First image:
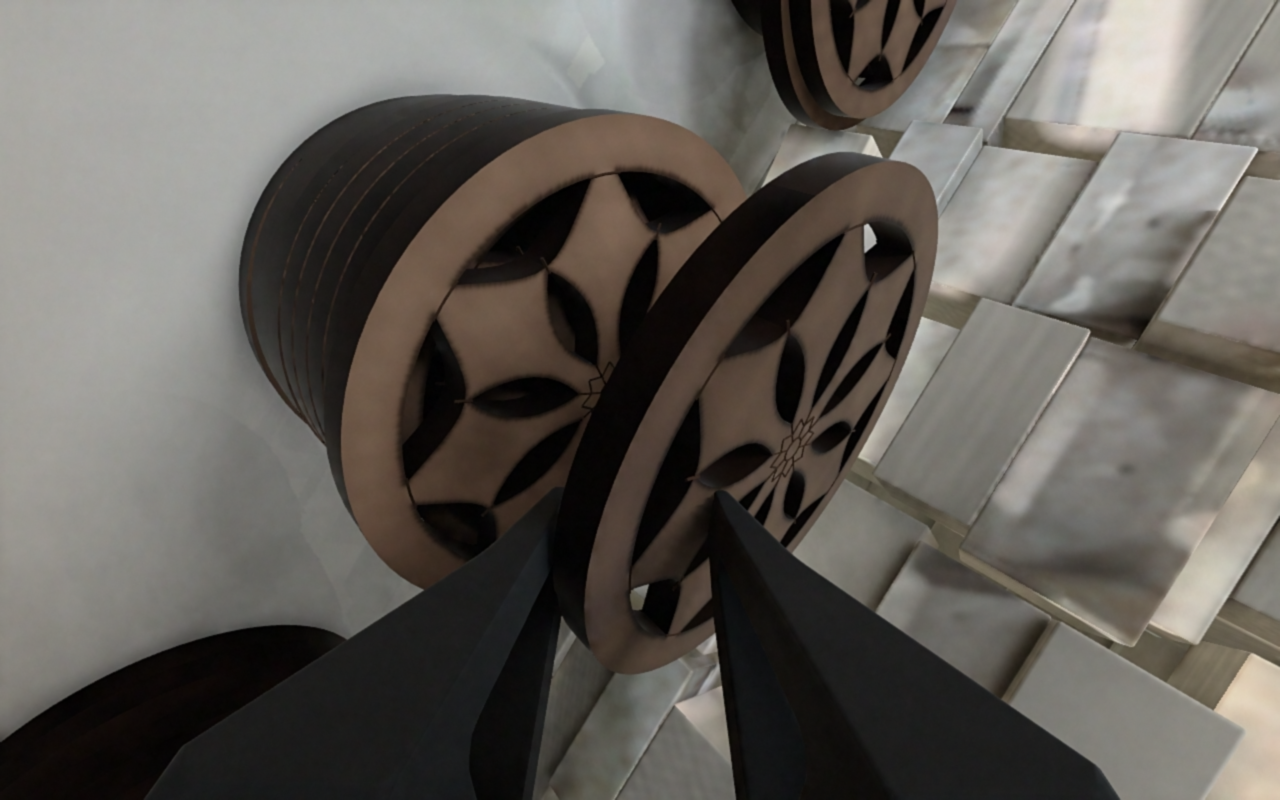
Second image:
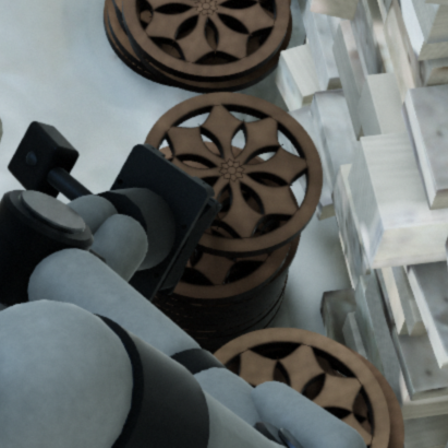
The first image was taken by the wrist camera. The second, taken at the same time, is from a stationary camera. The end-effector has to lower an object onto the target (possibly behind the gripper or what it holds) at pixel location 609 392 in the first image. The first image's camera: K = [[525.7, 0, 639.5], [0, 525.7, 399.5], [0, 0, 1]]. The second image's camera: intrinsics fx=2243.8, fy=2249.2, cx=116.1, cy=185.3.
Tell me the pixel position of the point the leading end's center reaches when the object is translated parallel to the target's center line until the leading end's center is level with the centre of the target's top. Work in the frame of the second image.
(224, 201)
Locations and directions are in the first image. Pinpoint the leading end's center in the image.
(761, 430)
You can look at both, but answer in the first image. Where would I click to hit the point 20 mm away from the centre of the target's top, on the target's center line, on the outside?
(661, 425)
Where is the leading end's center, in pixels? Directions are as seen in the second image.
(230, 176)
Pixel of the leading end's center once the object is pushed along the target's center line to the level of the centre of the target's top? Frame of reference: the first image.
(665, 375)
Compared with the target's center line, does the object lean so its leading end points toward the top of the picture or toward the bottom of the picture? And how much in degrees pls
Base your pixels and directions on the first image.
Up, 1 degree
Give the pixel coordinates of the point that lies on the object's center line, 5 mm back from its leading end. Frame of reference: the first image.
(777, 439)
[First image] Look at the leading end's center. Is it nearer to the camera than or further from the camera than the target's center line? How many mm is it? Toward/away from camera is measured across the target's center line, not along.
Further, 18.8 mm
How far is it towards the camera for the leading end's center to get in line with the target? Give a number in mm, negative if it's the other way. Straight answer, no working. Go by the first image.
18.8
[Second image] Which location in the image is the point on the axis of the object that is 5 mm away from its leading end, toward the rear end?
(231, 173)
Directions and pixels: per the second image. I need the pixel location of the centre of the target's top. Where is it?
(203, 218)
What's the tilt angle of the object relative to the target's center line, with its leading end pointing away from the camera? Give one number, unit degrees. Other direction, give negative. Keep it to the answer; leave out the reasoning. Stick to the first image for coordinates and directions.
-1
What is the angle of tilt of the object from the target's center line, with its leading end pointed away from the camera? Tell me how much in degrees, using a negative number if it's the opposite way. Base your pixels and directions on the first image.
-1
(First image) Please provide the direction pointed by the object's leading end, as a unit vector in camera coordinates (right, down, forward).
[-0.69, -0.45, 0.56]
